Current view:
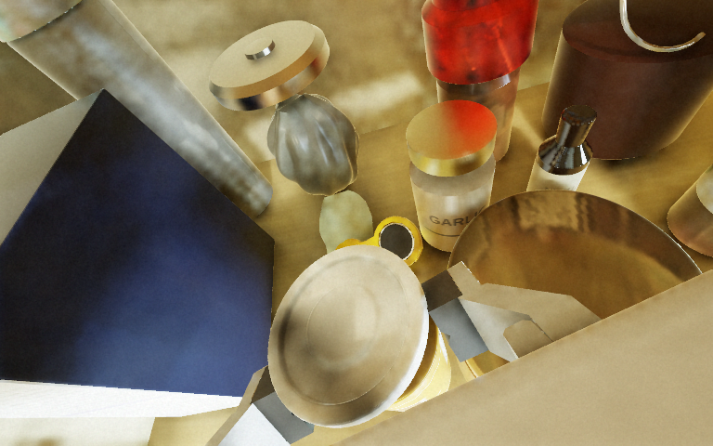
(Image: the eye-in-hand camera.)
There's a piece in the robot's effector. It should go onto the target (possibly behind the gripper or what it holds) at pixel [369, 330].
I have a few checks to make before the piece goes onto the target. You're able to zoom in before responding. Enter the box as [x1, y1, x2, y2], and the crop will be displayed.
[210, 116, 540, 446]
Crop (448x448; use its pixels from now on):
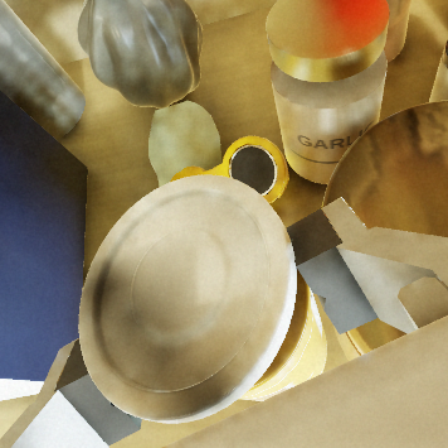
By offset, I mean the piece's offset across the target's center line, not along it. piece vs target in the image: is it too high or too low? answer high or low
low
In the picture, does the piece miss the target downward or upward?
It misses downward in the picture.
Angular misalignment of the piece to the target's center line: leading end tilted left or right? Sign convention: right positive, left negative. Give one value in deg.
11
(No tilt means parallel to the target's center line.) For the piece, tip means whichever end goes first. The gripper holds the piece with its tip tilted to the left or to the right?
The tip is tilted to the right.
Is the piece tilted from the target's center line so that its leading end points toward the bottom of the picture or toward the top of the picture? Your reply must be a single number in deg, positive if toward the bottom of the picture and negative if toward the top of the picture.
7
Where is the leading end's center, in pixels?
(183, 283)
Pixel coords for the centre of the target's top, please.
(216, 290)
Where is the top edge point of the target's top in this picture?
(214, 206)
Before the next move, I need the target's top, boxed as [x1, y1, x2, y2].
[133, 207, 308, 396]
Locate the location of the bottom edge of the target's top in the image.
(219, 397)
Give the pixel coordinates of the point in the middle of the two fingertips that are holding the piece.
(211, 293)
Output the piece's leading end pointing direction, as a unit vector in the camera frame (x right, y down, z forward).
[0.47, 0.58, 0.67]
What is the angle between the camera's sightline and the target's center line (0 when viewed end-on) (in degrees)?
20°
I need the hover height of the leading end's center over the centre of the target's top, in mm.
25.4 mm
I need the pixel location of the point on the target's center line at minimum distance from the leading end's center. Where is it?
(186, 263)
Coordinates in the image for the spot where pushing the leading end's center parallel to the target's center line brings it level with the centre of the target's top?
(215, 307)
